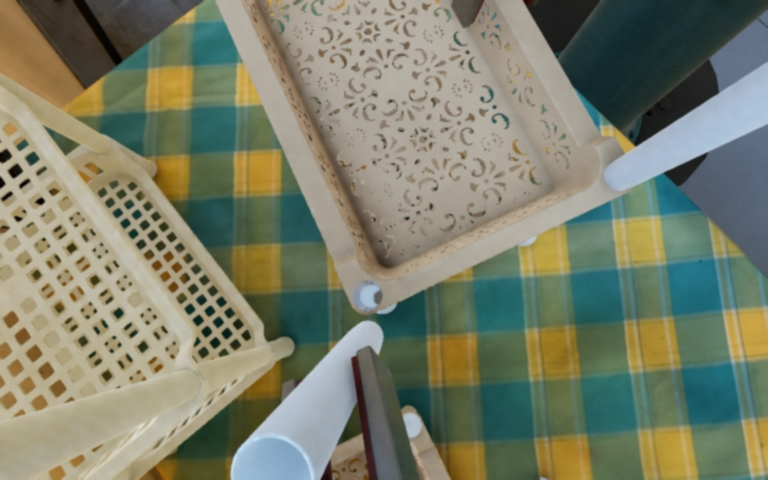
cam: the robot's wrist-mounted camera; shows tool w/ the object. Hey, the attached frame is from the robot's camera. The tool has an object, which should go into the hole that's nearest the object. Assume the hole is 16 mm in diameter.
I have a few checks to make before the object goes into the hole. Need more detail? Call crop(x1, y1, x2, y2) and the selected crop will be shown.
crop(290, 220, 480, 410)
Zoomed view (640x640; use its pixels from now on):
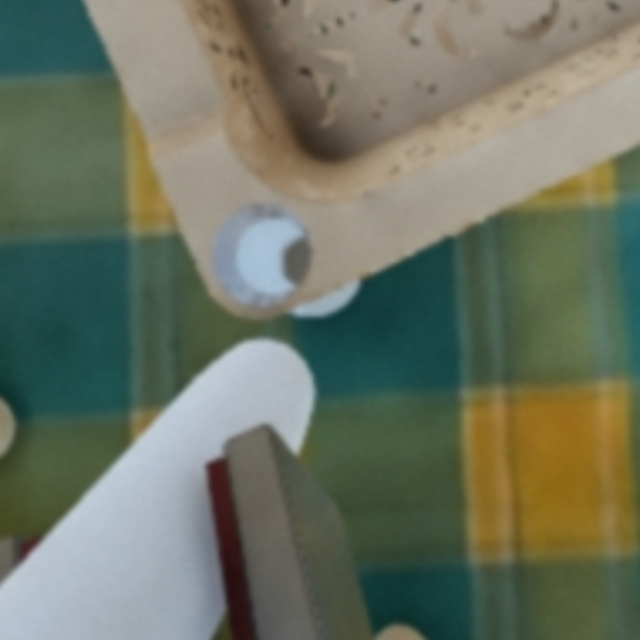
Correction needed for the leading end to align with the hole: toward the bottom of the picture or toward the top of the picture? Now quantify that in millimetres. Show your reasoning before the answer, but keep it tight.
Leading end at (263, 390), hole at (262, 254)
Gap along the axis ≈ 16.8 mm
Pushed straight in, it lands at (270, 382)
Its miss has a component of 127.8 px toward the bottom of the picture
Scale that way ≈ 6.4 px/mm
Offset = 127.8 / 6.4 = 20.0 mm
Final answer: 20.0 mm up
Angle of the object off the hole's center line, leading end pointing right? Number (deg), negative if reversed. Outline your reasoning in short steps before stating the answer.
Leading end at (263, 390)
50 mm back along its center line: (189, 499)
If it were straight, that would be at (235, 425)
The difference has a component of 46.0 px left
At about 9.05 px/mm, that's 46.0 / 9.05 = 5.1 mm
Its rear end leans asin(5.1 / 50) = 6° that way, so its leading end points right
Final answer: +6
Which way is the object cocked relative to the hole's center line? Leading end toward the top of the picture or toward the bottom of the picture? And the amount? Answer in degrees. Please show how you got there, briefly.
Leading end at (263, 390)
50 mm back along its center line: (189, 499)
If it were straight, that would be at (235, 425)
The difference has a component of 74.7 px toward the bottom of the picture
At about 9.36 px/mm, that's 74.7 / 9.36 = 8.0 mm
Its rear end leans asin(8.0 / 50) = 9° that way, so its leading end points toward the top of the picture
Final answer: 9° up
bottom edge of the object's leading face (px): (264, 442)
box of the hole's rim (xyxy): [211, 203, 313, 305]
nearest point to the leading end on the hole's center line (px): (255, 252)
